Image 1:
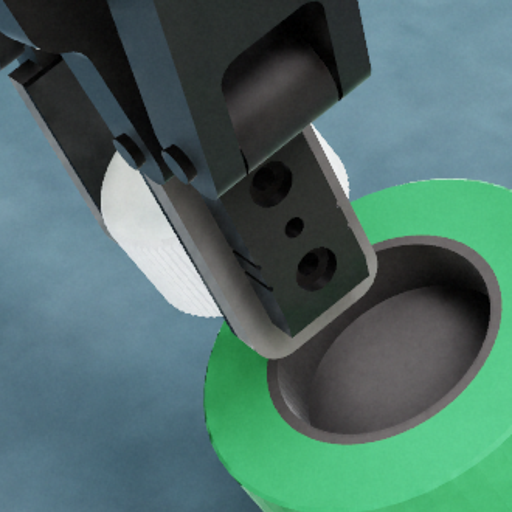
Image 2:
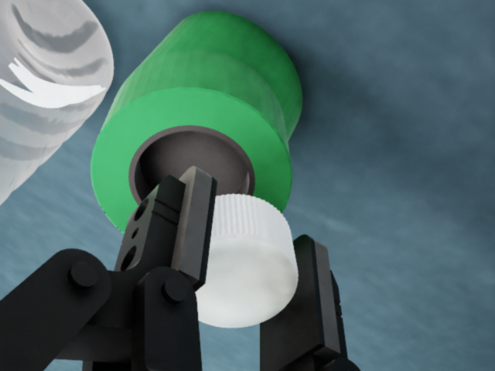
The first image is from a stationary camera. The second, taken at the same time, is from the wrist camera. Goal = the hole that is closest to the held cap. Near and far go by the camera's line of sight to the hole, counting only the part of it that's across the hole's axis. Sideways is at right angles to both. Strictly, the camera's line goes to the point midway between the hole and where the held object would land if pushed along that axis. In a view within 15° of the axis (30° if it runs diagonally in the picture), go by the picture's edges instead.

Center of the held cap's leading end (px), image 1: (251, 229)
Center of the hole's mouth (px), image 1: (381, 337)
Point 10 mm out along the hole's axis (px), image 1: (352, 298)
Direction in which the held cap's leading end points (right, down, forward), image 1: [0.57, 0.57, 0.60]
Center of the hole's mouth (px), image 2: (192, 181)
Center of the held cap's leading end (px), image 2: (232, 241)
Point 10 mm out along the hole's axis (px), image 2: (189, 200)
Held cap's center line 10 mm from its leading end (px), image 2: (234, 265)
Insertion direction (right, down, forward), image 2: [-0.02, -0.54, 0.84]
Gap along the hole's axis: 2.2 cm
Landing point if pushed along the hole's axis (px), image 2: (232, 197)
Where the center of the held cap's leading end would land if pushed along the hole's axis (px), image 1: (316, 313)

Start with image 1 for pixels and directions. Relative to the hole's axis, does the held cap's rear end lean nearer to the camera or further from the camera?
Further

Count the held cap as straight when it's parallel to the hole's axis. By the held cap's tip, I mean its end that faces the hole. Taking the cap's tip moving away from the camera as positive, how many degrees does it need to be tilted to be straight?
3°

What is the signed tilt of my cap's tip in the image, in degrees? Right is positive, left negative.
2°

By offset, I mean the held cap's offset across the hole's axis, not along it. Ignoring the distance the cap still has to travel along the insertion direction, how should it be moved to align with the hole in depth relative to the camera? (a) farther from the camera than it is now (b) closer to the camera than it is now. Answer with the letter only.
b

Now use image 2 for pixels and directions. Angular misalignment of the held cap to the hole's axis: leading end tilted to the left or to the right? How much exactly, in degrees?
Left, 3°

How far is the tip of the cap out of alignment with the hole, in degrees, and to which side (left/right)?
3 degrees, left
